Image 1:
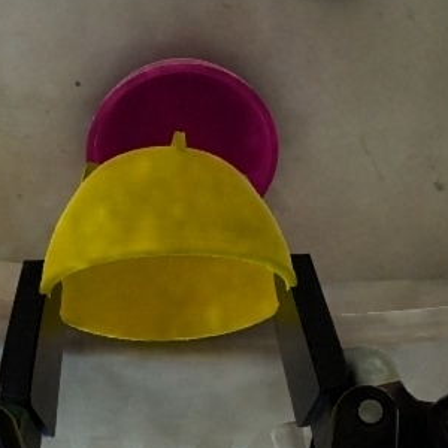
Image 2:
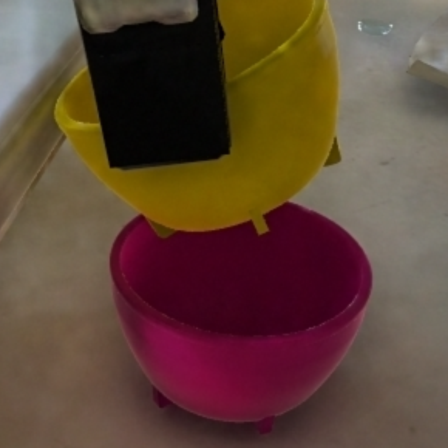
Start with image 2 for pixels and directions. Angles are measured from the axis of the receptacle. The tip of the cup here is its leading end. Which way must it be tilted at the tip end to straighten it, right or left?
left
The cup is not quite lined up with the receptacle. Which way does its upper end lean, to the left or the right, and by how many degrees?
To the left, 25°
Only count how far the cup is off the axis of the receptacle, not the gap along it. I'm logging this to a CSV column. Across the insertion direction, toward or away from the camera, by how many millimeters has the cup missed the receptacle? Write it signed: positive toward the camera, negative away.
-6.1
